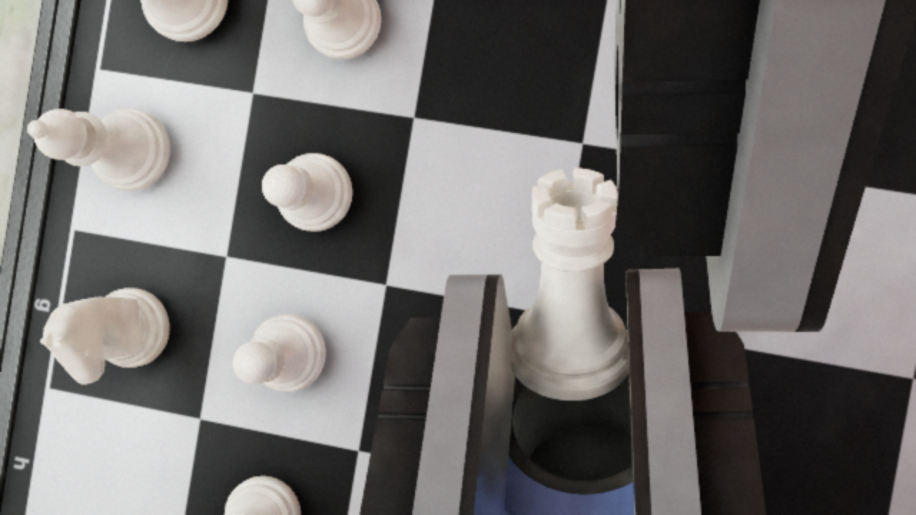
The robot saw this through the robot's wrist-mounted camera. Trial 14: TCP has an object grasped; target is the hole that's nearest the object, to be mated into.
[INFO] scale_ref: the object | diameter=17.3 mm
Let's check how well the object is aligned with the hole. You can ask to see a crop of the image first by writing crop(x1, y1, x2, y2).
crop(350, 35, 830, 515)
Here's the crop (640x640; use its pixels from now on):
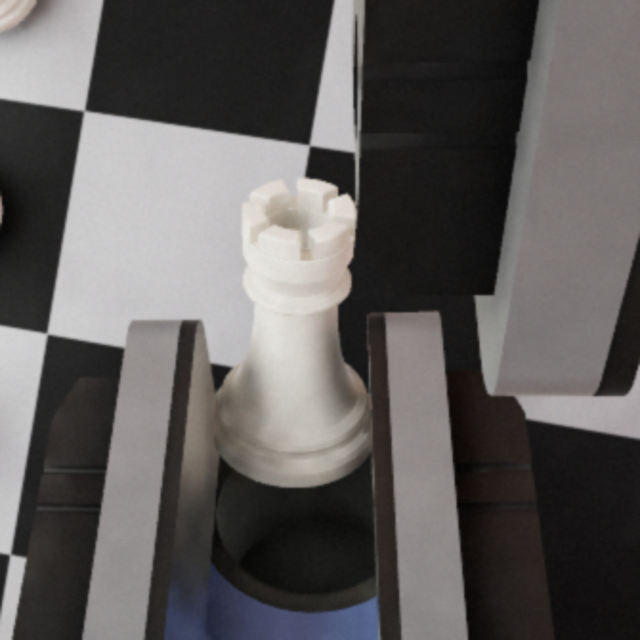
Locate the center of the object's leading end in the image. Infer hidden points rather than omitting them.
(292, 432)
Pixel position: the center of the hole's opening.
(310, 510)
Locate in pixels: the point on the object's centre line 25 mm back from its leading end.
(298, 241)
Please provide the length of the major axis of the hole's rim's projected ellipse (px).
191 px
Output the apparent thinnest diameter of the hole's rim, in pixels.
159 px
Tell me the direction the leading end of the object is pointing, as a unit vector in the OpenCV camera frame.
[0.05, 0.78, 0.63]
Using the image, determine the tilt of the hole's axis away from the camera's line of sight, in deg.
33°
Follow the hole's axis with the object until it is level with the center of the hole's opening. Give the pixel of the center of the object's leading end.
(294, 456)
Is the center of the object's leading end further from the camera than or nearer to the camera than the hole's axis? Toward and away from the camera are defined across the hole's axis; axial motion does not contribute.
Further
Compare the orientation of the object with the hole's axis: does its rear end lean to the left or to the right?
Right
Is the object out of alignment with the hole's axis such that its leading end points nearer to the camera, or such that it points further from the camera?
Nearer
